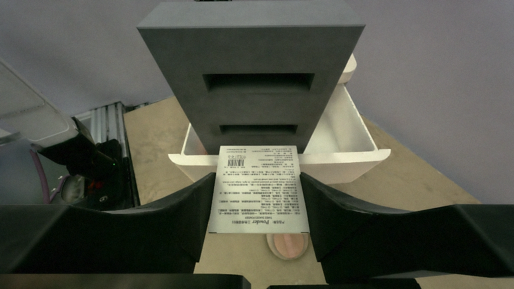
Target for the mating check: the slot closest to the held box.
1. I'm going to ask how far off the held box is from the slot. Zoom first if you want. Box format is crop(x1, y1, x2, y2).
crop(180, 119, 350, 289)
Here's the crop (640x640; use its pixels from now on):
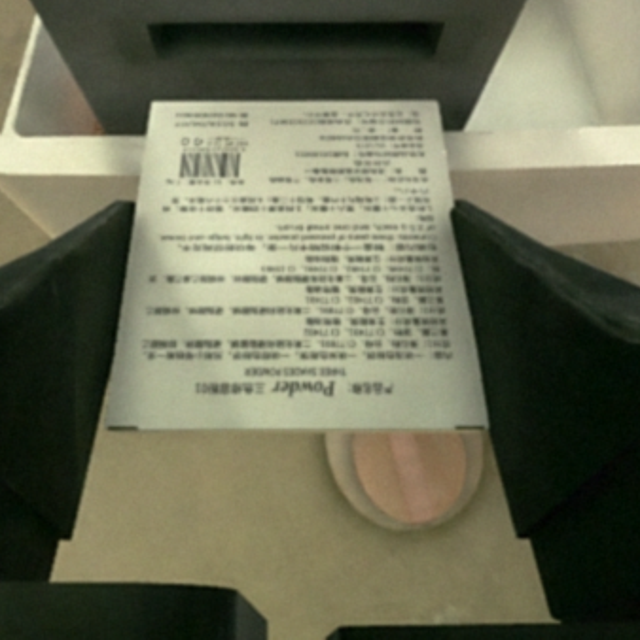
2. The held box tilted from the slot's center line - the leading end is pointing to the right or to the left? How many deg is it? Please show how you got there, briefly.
Leading end at (294, 114)
50 mm back along its center line: (295, 297)
If it were straight, that would be at (295, 296)
The difference has a component of 0.3 px to the right
At about 4.27 px/mm, that's 0.3 / 4.27 = 0.1 mm
Its rear end leans asin(0.1 / 50) = 0° that way
Answer: 0 deg
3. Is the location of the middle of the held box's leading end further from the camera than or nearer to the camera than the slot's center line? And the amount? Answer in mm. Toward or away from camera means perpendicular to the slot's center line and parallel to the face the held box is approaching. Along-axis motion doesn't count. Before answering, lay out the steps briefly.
Leading end at (294, 114), slot at (295, 41)
Gap along the axis ≈ 14.3 mm
Pushed straight in, it lands at (294, 72)
Its miss has a component of 31.1 px further from the camera
Scale that way ≈ 2.12 px/mm
Offset = 31.1 / 2.12 = 14.7 mm
Answer: Further, 14.7 mm
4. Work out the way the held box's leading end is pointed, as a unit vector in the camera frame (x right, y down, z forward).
[0.00, -0.85, 0.53]
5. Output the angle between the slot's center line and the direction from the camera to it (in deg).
52 deg
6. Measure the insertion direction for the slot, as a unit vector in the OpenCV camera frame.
[0.00, -0.84, 0.55]
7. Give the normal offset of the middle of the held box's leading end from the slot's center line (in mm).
14.7 mm
